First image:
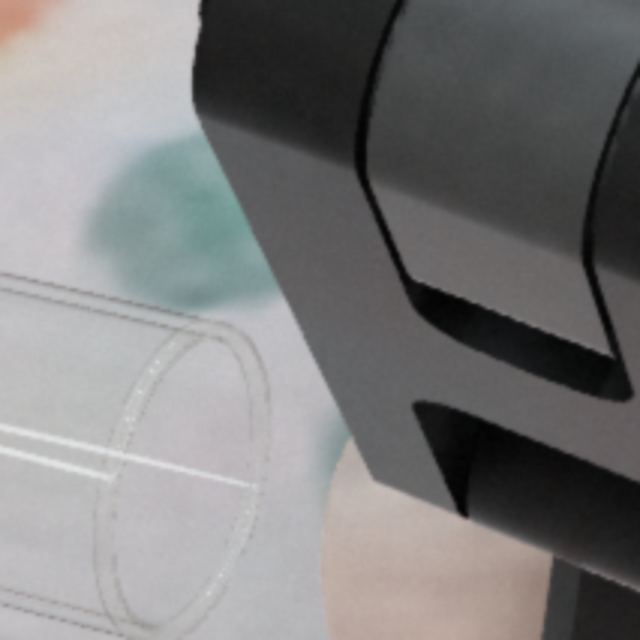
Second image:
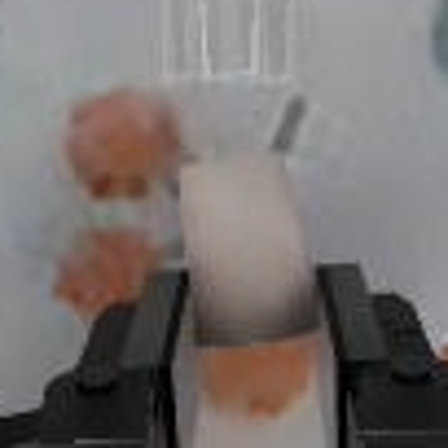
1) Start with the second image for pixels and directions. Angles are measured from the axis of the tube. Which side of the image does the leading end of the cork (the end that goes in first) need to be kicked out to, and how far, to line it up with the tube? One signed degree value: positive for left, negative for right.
-8°
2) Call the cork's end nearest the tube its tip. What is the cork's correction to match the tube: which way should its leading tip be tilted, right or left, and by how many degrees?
Right, 8 degrees
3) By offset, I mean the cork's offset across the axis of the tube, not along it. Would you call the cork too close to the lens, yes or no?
No
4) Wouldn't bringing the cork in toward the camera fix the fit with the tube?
Yes
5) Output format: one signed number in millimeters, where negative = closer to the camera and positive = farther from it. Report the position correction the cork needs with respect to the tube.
-1.2
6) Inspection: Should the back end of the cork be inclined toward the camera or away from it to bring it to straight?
The back end should be inclined 4° away from the camera.
